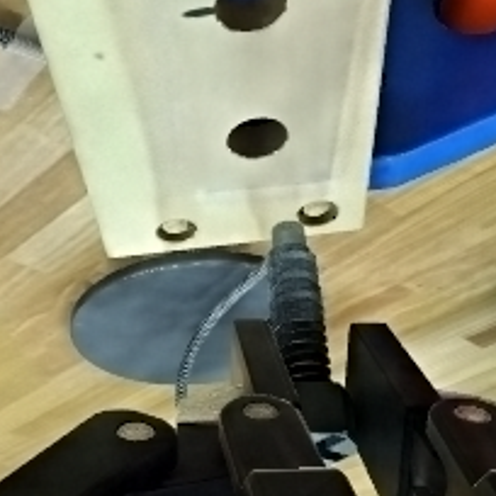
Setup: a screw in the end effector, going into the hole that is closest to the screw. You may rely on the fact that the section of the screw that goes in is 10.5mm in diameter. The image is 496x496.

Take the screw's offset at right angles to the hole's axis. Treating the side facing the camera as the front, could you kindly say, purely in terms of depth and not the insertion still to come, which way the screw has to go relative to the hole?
Toward the front
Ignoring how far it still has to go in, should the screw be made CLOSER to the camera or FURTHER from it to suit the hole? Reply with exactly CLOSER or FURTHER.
CLOSER
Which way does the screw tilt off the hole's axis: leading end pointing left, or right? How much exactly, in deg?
3 degrees right
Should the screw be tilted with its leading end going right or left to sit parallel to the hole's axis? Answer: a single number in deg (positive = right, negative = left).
-3
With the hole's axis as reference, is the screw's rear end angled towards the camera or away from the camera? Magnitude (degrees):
1 degree towards
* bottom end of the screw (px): (287, 229)
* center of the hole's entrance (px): (257, 139)
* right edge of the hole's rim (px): (287, 133)
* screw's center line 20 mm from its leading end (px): (295, 306)
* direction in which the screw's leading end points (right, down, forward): [0.01, -0.81, 0.58]
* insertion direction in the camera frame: [-0.04, -0.81, 0.58]
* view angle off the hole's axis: 50 degrees
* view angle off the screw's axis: 55 degrees
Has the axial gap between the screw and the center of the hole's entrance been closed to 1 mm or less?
no
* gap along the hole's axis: 22.2 mm
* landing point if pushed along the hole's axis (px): (274, 152)
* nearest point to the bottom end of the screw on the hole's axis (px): (270, 216)
